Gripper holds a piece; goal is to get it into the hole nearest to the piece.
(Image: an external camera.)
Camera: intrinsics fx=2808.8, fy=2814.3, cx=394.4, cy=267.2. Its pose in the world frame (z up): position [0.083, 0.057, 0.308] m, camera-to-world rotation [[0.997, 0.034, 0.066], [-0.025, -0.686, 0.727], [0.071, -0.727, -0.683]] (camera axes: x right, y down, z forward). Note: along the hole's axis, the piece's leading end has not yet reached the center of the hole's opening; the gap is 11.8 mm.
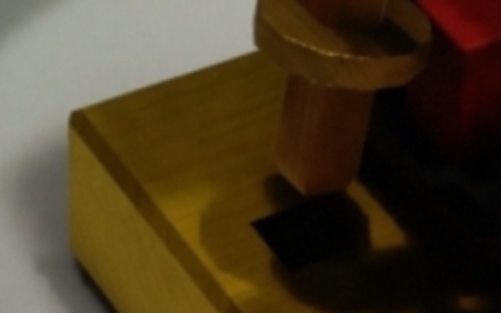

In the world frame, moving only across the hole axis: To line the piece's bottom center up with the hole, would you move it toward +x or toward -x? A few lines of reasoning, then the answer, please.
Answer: Move to the right ≈ -0.7 mm, along [1.00, -0.05, 0.00]
Move away from the viewer ≈ 1.6 mm, along [0.05, 1.00, 0.00]
x: -0.7 × 1.0 + 1.6 × 0.05 = -0.6 mm
Final answer: -x

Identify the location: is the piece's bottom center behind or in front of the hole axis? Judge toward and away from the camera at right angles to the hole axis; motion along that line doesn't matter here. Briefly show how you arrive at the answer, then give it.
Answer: Bottom at (312,181), hole at (304,234)
Gap along the axis ≈ 11.8 mm
Pushed straight in, it lands at (308,242)
Its miss has a component of 7.5 px toward the viewer
Scale that way ≈ 4.66 px/mm
Offset = 7.5 / 4.66 = 1.6 mm
Final answer: In front

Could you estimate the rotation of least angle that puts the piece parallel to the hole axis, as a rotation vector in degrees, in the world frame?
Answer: [11, -7, 0]

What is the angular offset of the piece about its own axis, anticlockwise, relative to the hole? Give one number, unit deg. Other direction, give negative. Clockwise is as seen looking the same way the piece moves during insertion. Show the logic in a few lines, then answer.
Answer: Across its bottom, its midline runs from (289,186) to (335,177)
Matched to the hole, that would run from (288,185) to (336,177)
So it's rolled about 1° anticlockwise
Final answer: 1

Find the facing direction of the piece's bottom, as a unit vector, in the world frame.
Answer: [-0.12, -0.19, -0.98]

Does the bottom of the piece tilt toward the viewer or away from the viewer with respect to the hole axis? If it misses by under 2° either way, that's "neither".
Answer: Toward

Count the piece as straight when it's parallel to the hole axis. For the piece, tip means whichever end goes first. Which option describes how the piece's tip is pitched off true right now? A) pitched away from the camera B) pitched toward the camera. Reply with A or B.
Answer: B

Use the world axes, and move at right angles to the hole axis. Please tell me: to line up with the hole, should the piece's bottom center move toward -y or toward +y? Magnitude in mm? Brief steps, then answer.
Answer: Move to the right ≈ -0.7 mm, along [1.00, -0.05, 0.00]
Move away from the viewer ≈ 1.6 mm, along [0.05, 1.00, 0.00]
y: -0.7 × -0.05 + 1.6 × 1.0 = 1.6 mm
Final answer: +y, 1.6 mm

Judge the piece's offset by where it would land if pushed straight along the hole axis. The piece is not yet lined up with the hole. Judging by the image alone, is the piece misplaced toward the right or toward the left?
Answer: Toward the right

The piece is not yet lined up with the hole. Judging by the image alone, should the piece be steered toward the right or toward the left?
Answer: Toward the left

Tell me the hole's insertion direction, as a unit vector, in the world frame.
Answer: [0.00, 0.00, -1.00]

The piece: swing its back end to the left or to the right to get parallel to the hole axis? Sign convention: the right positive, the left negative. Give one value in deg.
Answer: -6

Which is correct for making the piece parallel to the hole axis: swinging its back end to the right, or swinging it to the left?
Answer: Left

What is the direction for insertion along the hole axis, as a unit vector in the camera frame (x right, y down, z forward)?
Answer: [-0.07, 0.73, 0.68]

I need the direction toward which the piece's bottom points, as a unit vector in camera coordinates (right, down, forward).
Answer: [-0.18, 0.83, 0.52]

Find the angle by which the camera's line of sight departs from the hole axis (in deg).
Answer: 47°

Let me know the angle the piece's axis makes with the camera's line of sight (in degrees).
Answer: 60°
